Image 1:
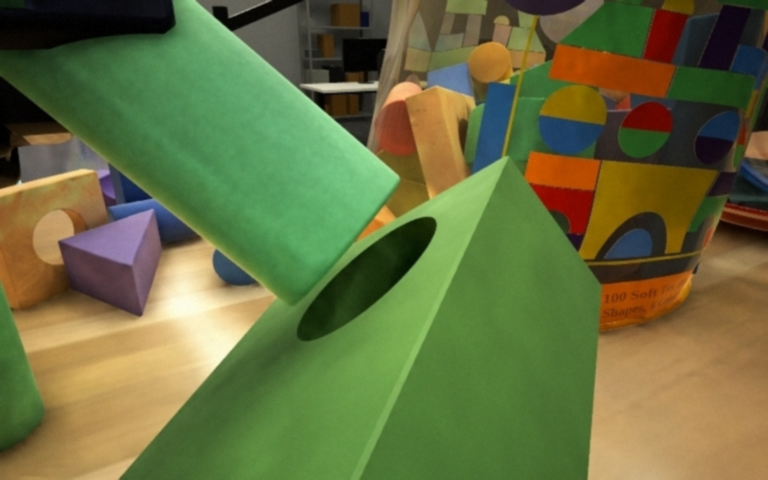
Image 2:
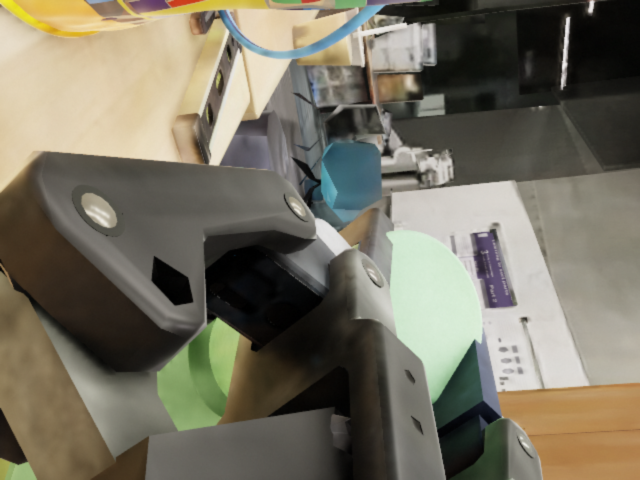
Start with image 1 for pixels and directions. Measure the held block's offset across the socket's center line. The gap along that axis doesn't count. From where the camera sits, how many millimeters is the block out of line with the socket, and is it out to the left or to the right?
2 mm, to the right
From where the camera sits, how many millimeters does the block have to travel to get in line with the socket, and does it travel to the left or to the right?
2 mm, to the left
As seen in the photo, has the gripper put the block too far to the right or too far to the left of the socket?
It has put it too far to the right.
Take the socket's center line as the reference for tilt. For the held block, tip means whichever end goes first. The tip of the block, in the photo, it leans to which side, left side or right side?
right
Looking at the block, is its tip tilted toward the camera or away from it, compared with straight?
toward
